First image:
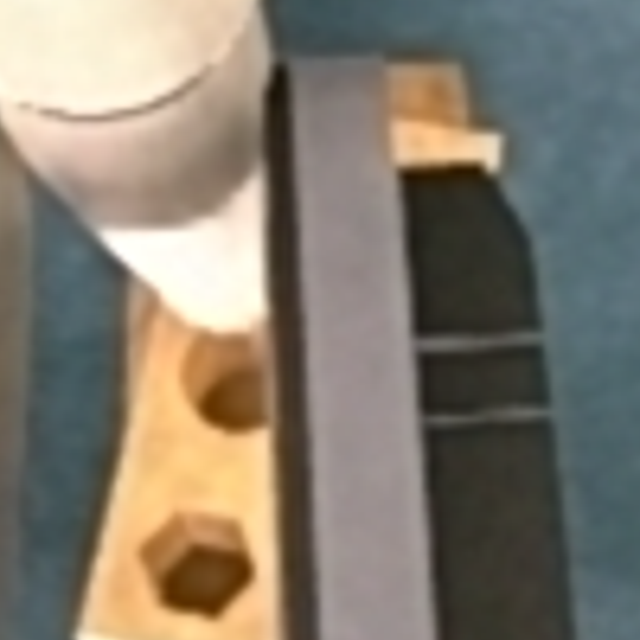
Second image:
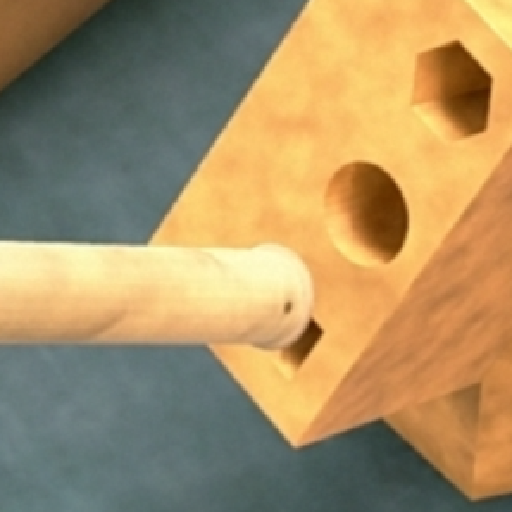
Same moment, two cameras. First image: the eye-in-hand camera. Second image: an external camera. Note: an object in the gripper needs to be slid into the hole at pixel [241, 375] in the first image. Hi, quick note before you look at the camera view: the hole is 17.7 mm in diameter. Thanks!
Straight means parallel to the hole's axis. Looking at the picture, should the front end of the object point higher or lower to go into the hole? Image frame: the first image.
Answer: lower

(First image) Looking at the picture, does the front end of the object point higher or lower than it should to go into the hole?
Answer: higher

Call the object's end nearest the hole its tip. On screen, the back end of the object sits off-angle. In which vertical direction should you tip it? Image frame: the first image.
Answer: Up

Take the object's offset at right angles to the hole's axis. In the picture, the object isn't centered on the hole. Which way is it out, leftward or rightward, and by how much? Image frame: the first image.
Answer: Leftward, 1.7 mm

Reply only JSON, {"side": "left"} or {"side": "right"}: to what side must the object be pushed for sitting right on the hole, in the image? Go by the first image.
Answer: {"side": "right"}

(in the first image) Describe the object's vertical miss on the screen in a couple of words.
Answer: Too far up
